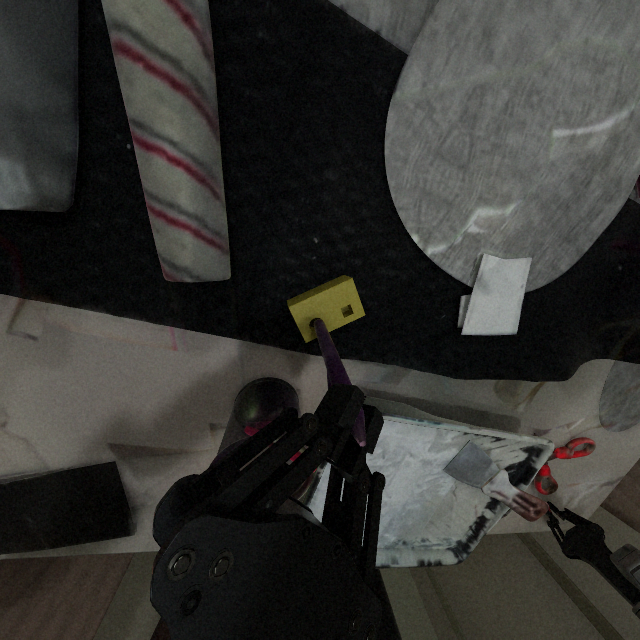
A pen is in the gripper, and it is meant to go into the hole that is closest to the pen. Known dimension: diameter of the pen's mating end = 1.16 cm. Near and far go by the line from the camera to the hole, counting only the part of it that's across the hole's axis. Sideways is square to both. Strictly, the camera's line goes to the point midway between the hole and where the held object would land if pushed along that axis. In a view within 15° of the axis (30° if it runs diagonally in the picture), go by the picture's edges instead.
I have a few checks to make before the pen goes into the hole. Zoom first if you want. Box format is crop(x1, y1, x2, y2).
crop(270, 270, 370, 370)
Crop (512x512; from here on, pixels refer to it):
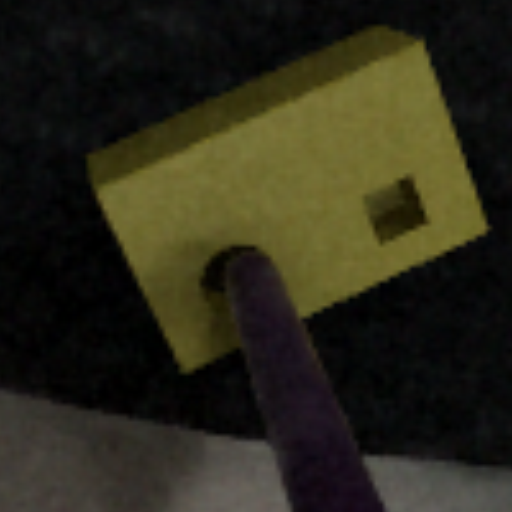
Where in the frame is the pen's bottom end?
(250, 273)
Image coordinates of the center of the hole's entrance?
(239, 282)
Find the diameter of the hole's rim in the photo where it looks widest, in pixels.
80
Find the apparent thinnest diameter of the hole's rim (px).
73
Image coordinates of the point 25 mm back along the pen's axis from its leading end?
(266, 322)
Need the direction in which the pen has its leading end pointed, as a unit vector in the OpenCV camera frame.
[-0.12, -0.34, 0.93]
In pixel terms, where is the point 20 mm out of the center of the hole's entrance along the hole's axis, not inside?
(258, 317)
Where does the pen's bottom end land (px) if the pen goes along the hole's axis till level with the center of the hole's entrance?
(248, 271)
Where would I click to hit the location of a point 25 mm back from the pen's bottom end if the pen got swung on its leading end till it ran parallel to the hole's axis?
(275, 317)
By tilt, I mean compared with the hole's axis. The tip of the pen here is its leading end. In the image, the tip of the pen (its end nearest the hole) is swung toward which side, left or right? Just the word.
right
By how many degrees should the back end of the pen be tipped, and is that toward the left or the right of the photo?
4.2°, toward the right.
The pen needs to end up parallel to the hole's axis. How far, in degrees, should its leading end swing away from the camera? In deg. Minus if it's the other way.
0.0
